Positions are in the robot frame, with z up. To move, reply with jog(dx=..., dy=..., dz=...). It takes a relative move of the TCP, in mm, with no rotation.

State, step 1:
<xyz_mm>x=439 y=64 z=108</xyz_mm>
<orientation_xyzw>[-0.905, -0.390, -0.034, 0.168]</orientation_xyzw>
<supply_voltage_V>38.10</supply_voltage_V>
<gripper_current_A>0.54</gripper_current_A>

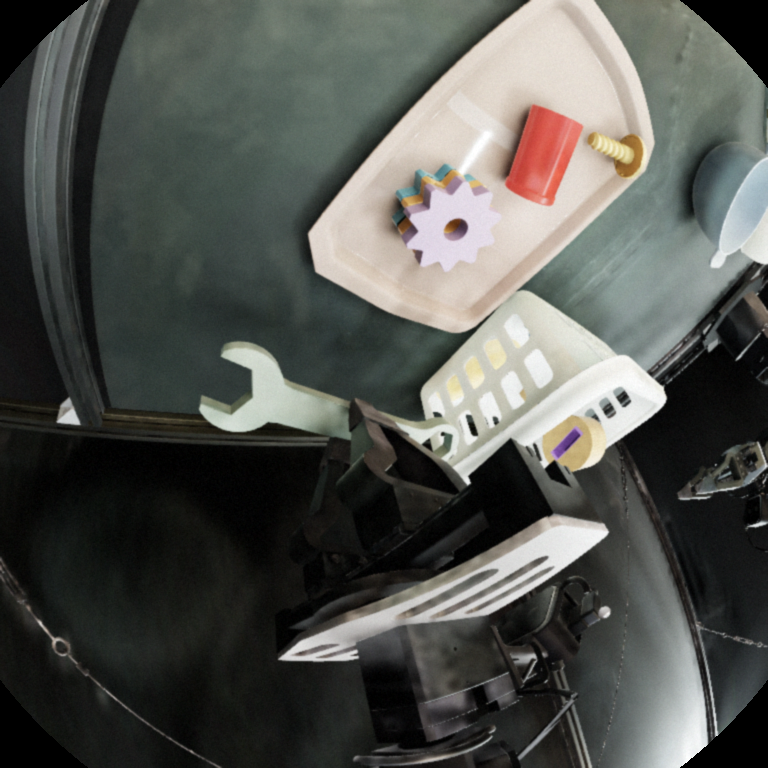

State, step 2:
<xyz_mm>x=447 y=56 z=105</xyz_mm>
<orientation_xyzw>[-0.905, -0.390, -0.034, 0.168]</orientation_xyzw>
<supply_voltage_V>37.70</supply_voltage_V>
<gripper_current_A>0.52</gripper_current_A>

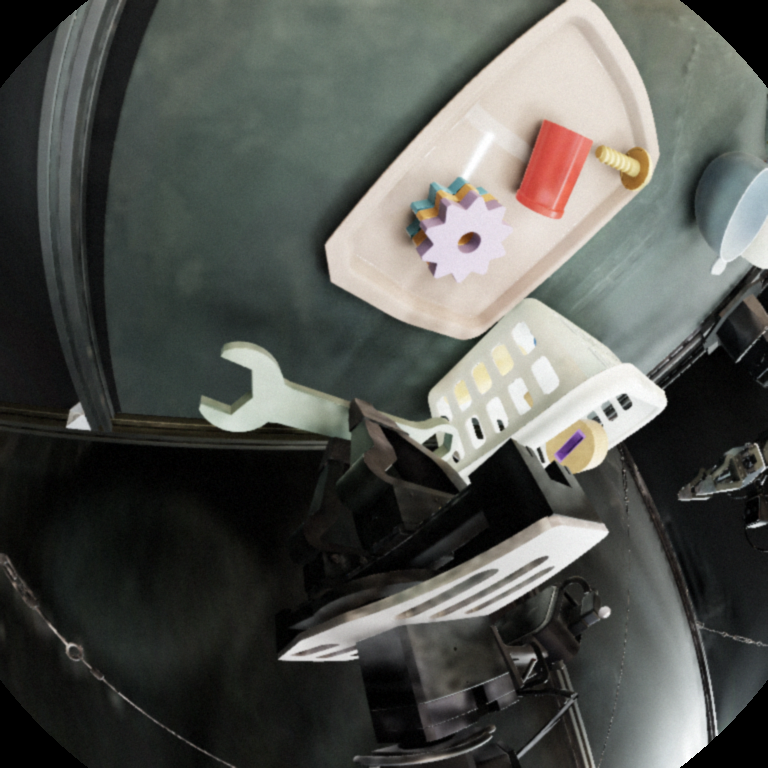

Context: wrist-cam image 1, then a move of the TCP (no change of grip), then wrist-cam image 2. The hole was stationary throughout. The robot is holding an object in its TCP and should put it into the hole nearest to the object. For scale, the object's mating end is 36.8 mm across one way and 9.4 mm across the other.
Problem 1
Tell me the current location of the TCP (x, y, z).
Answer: x=447 y=56 z=105
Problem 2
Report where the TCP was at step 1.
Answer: x=439 y=64 z=108
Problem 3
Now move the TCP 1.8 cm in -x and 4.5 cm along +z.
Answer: jog(dx=-18, dy=0, dz=45)
